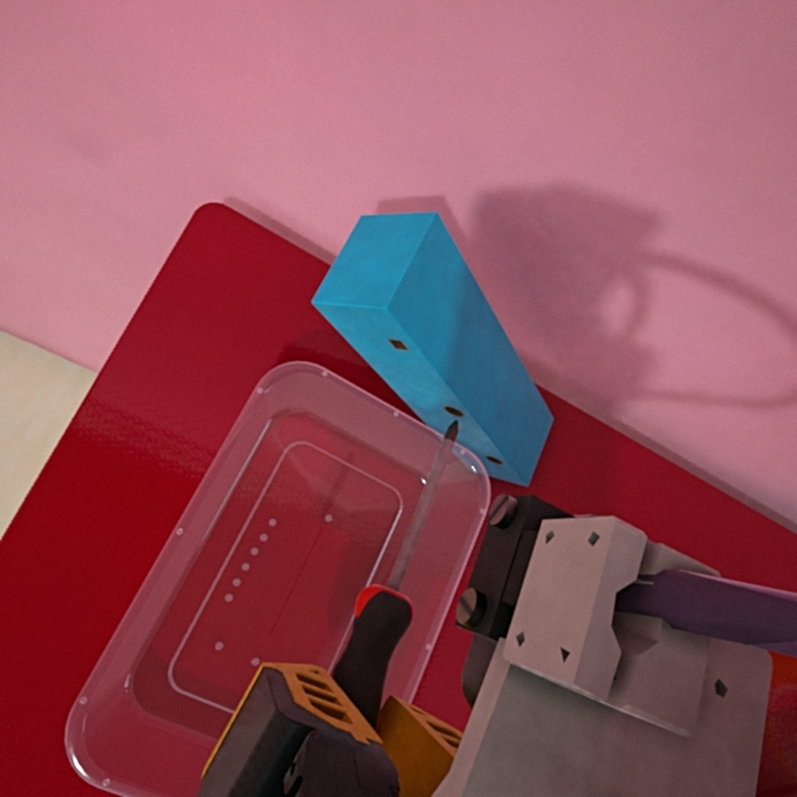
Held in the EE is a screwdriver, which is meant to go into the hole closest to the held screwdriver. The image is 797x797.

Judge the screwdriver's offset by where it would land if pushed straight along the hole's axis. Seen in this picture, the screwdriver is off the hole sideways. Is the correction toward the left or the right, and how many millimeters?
Toward the left, 2.5 mm
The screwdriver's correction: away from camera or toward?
Away from the camera.
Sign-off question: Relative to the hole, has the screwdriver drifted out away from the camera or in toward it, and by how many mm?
In toward the camera, 7.9 mm
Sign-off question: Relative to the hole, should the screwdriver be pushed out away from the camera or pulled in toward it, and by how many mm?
Out away from the camera, 7.9 mm
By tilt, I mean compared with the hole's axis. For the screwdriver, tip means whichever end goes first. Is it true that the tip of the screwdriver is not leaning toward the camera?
Yes
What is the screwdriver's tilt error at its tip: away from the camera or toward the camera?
The tip is off by 3° away from the camera.
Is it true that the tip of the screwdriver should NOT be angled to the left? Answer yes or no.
yes
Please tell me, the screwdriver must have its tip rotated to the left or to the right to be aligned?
To the right.
